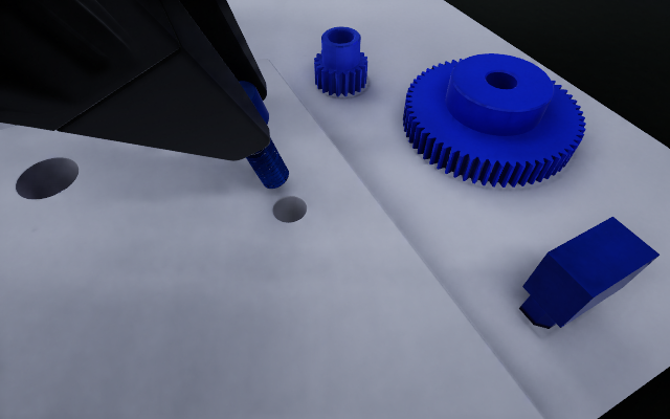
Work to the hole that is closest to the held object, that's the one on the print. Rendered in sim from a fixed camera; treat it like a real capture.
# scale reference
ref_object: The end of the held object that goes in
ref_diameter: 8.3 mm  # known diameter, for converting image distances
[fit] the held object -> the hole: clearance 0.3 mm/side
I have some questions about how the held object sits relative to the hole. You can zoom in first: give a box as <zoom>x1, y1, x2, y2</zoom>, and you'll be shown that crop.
<zoom>210, 120, 320, 230</zoom>
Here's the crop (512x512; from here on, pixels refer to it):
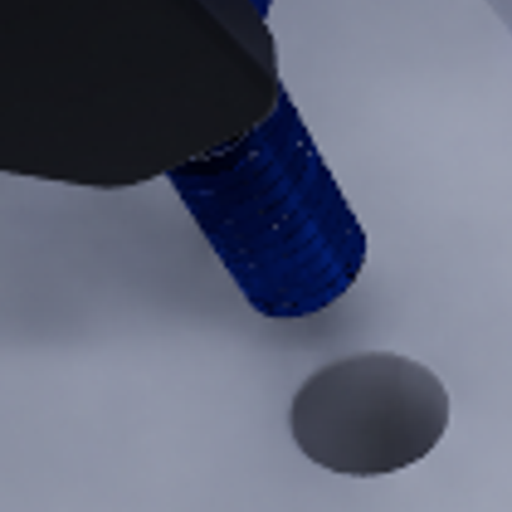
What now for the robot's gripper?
Tilt the held object's tail end 15° right, pivoting on its bottom. Shift the held object 2.4 mm right and 8.3 mm to the near side. Then guide it straight in.
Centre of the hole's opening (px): (369, 410)
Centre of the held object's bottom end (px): (304, 264)
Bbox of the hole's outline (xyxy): [292, 351, 446, 471]
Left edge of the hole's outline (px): (291, 422)
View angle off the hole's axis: 39°
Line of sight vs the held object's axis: 46°
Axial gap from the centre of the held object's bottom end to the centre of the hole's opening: 4.5 mm
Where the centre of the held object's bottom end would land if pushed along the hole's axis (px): (313, 314)
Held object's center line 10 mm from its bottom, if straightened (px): (283, 141)
